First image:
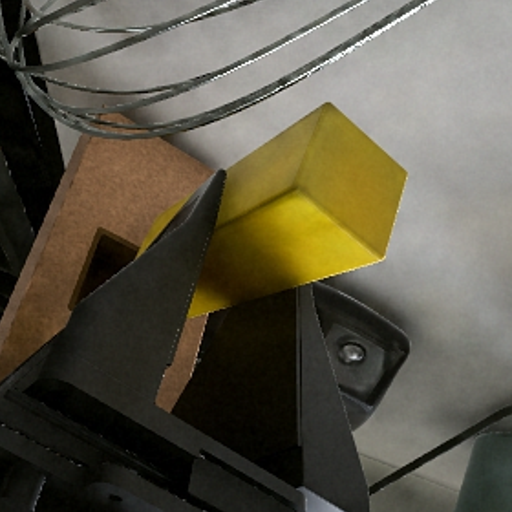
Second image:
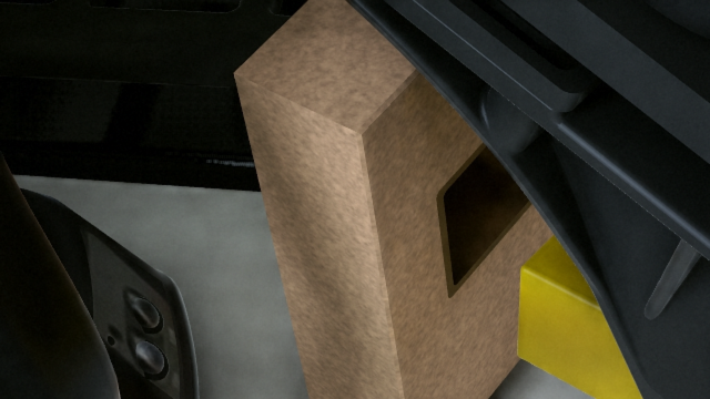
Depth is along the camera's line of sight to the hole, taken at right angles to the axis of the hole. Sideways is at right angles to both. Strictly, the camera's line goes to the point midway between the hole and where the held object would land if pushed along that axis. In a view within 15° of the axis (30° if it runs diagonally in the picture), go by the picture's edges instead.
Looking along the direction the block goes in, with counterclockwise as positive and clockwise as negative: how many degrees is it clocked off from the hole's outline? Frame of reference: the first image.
-8°
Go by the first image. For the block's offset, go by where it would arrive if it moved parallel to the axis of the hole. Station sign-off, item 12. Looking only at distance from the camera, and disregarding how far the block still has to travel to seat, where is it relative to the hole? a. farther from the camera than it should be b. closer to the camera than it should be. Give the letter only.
a
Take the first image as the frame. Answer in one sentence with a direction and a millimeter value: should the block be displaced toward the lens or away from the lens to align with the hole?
It should be displaced 9.4 mm toward the lens.
